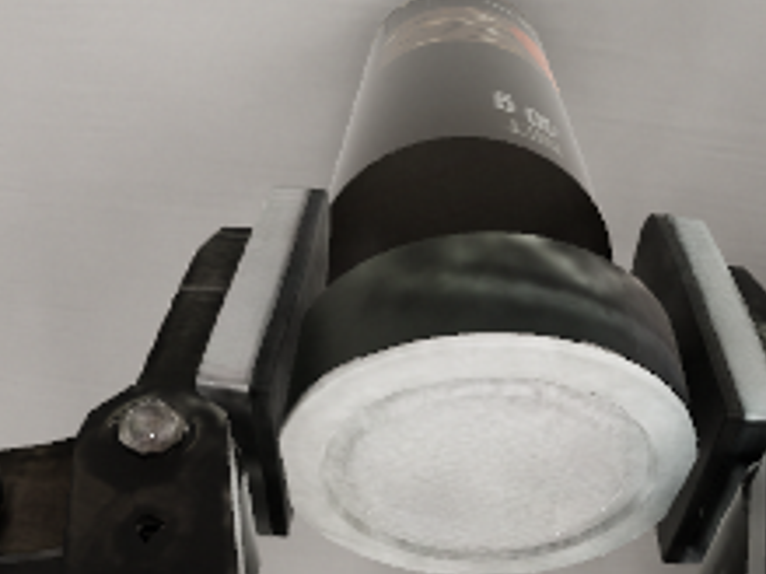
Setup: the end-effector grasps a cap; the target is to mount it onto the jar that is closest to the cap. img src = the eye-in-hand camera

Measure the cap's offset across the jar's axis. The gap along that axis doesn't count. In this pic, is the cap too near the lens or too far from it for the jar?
Too near
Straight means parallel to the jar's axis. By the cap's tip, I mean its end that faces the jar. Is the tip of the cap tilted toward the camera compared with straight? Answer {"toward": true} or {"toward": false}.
{"toward": true}
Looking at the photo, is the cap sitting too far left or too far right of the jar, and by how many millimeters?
Too far right, 2 mm
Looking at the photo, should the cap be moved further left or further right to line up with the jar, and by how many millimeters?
Further left, 2 mm
